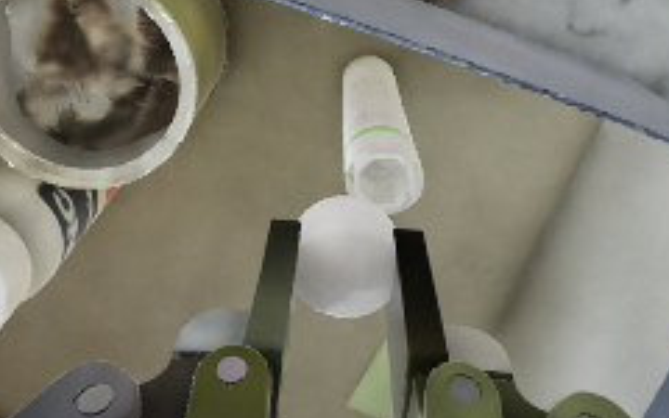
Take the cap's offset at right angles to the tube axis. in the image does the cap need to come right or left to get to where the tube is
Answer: right

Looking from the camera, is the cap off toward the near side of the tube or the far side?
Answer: Near side

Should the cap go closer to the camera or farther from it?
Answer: Farther
